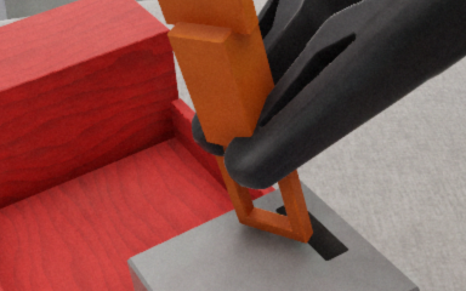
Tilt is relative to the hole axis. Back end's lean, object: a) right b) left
b
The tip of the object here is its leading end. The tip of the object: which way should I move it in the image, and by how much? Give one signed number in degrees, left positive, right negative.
10°
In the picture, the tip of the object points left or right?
right
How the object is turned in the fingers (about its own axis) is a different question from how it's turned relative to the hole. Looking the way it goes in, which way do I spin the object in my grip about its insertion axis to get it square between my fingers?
Clockwise
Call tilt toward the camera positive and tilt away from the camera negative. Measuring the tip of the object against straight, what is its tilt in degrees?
-5°
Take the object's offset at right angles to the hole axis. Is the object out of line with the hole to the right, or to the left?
left
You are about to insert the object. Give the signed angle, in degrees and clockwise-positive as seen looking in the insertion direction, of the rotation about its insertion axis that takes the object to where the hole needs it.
+27°
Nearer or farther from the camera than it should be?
nearer
